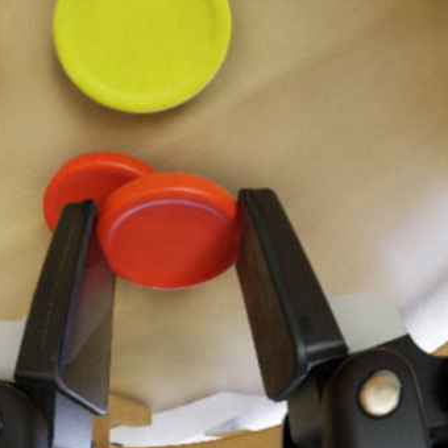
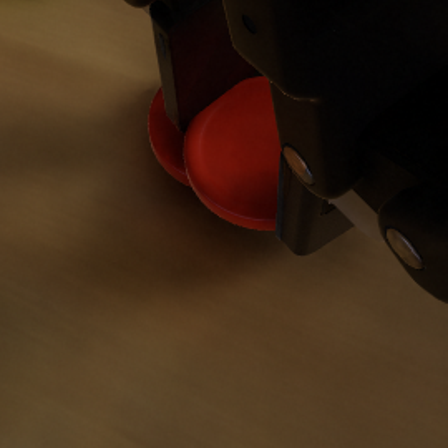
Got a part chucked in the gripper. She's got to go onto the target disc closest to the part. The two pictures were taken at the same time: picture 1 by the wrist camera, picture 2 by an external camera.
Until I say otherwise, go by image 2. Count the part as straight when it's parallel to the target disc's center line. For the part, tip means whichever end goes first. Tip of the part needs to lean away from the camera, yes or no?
No

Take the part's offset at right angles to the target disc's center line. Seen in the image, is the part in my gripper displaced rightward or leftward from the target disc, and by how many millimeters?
Rightward, 8.9 mm

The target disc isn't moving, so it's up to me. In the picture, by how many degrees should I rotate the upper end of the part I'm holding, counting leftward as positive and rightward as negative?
-2°

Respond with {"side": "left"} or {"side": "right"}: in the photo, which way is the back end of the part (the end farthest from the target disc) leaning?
{"side": "left"}

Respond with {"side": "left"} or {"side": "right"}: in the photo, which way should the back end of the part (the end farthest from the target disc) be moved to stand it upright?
{"side": "right"}

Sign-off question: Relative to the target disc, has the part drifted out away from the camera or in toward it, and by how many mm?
In toward the camera, 11.4 mm

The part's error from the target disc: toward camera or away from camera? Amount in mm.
Toward camera, 11.4 mm.

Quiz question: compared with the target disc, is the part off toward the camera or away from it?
Toward it
